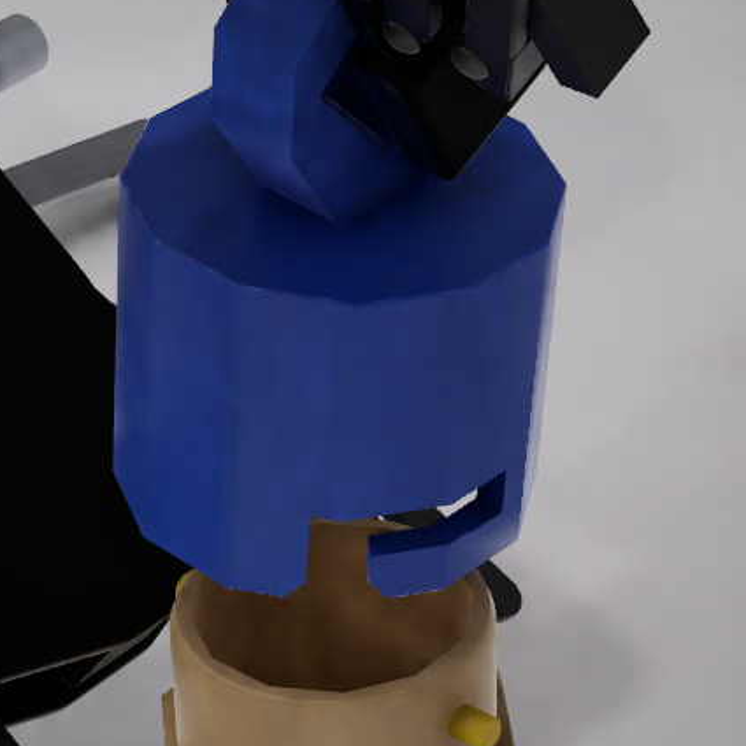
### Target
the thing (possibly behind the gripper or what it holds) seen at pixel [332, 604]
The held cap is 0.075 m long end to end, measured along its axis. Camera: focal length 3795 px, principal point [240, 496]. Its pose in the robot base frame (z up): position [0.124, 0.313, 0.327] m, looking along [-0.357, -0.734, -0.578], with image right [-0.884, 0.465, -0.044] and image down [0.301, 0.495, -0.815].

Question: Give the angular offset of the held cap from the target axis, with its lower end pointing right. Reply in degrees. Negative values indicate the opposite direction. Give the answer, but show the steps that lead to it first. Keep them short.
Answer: Lower end at [325, 475]
50 mm back along its center line: [348, 108]
If it were straight, that would be at [310, 102]
The difference has a component of 37.0 px right
At about 9.14 px/mm, that's 37.0 / 9.14 = 4.0 mm
Its back end leans asin(4.0 / 50) = 5° that way, so its lower end points left
Final answer: -5
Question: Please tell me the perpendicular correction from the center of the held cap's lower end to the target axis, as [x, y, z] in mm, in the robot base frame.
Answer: [1.2, 2.9, 0.0]
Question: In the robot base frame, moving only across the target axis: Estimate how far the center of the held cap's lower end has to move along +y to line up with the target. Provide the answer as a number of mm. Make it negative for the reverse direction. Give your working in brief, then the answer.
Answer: Move right ≈ 0.3 mm, along [-0.89, 0.46, 0.00]
Move farther from the camera ≈ -3.1 mm, along [-0.46, -0.89, 0.00]
y: 0.3 × 0.46 + -3.1 × -0.89 = 2.9 mm
Final answer: 2.9
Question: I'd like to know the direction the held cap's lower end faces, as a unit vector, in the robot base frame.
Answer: [0.06, -0.06, -1.00]
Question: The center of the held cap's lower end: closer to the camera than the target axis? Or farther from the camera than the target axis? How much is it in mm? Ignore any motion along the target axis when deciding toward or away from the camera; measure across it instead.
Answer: 3.1 mm farther
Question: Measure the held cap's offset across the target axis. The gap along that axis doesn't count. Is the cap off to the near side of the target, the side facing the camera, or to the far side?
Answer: far
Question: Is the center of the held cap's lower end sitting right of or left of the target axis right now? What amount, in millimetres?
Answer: 0.3 mm left
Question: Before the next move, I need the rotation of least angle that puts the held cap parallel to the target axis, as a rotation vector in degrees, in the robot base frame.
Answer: [4, 3, 0]
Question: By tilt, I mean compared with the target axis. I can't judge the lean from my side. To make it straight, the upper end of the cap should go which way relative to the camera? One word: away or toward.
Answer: away
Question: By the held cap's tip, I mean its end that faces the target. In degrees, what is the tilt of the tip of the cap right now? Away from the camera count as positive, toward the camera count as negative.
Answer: +2°
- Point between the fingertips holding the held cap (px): [413, 81]
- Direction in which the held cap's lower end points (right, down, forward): [-0.04, 0.80, 0.60]
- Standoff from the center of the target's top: 16.6 mm
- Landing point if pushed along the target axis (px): [329, 589]
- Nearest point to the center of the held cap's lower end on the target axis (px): [327, 490]
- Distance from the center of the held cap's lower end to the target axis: 3.1 mm
